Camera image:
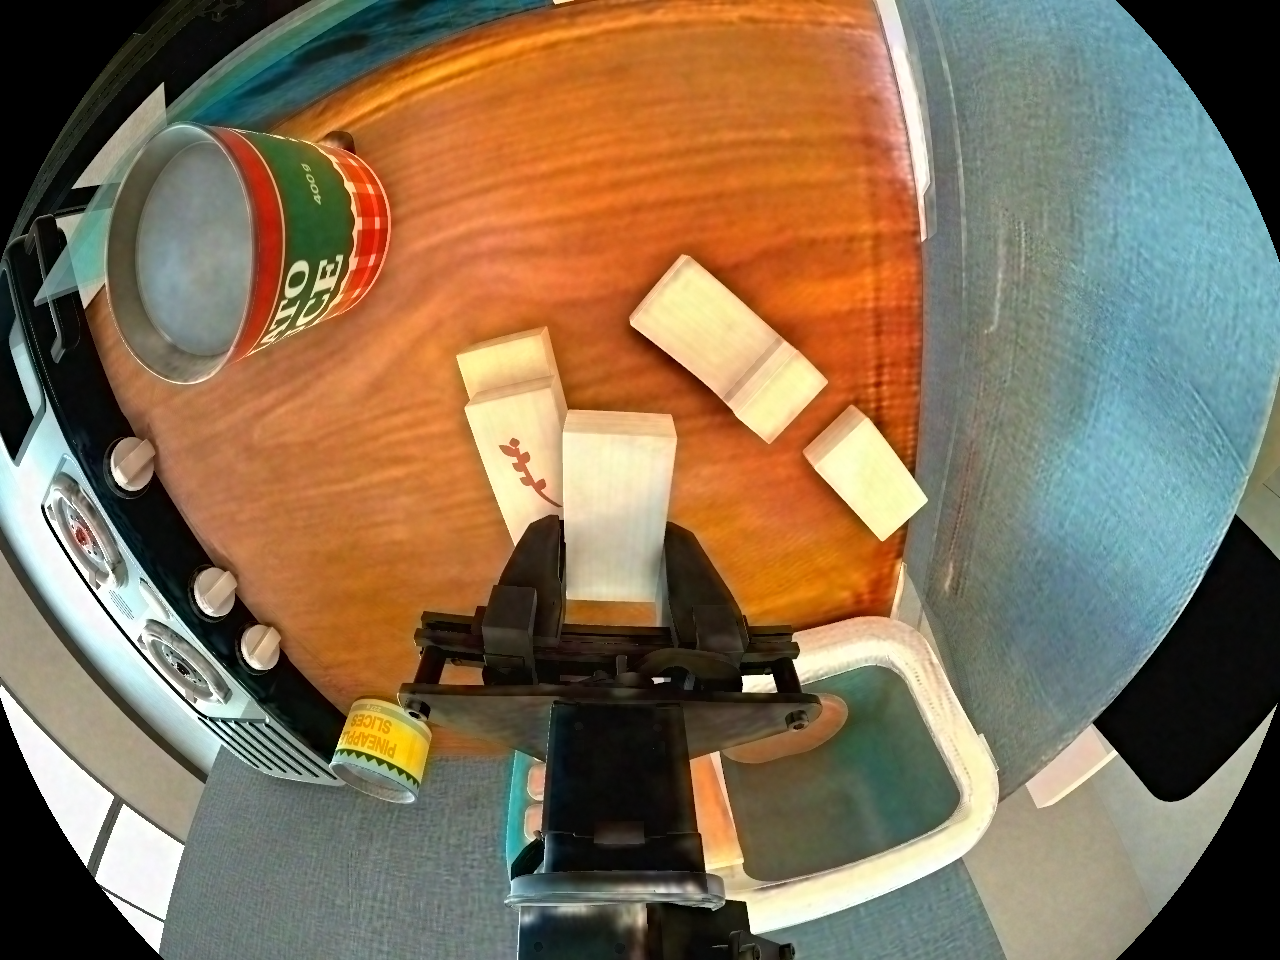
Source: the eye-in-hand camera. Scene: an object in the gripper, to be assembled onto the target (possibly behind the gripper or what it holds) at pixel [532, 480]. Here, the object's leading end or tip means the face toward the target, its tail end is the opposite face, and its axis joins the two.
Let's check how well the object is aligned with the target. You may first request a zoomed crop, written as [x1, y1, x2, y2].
[340, 280, 770, 710]
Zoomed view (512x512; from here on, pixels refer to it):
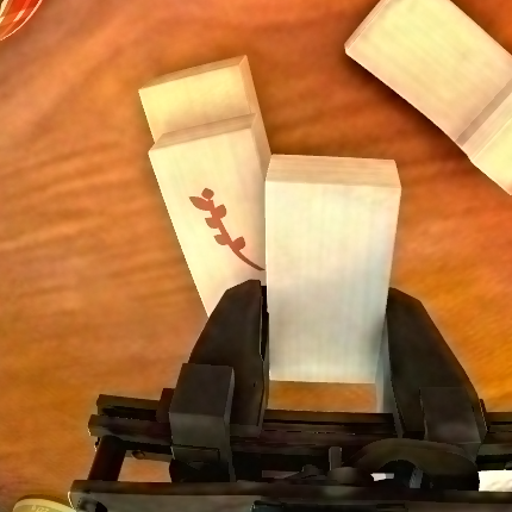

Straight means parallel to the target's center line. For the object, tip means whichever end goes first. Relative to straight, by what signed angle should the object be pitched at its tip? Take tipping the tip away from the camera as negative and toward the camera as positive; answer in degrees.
-2°

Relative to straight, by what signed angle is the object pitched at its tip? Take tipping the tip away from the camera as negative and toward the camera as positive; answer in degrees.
+2°

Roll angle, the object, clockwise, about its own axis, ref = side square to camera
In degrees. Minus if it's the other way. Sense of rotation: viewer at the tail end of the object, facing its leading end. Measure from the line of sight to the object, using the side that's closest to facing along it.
2

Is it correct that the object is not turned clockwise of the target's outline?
No

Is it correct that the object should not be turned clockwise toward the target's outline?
Yes

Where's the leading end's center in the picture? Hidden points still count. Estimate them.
(327, 262)

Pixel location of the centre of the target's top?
(228, 238)

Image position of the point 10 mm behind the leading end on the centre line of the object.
(327, 285)

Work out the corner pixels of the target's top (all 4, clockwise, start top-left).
(145, 151), (252, 126), (304, 314), (211, 329)

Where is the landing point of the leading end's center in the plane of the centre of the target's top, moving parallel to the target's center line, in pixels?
(327, 240)

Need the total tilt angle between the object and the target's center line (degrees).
2
